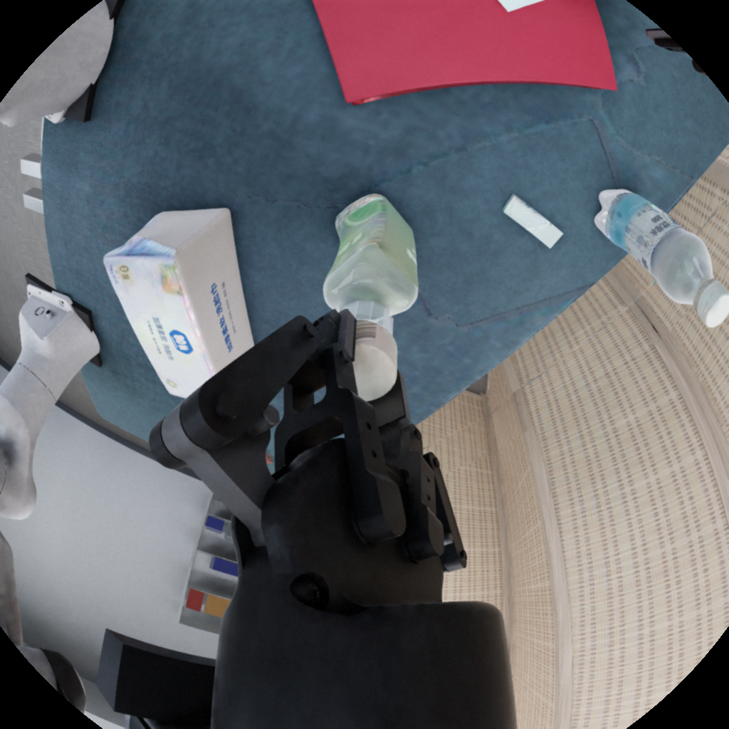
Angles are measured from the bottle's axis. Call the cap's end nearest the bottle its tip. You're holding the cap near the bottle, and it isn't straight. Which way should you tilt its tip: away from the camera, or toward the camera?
toward
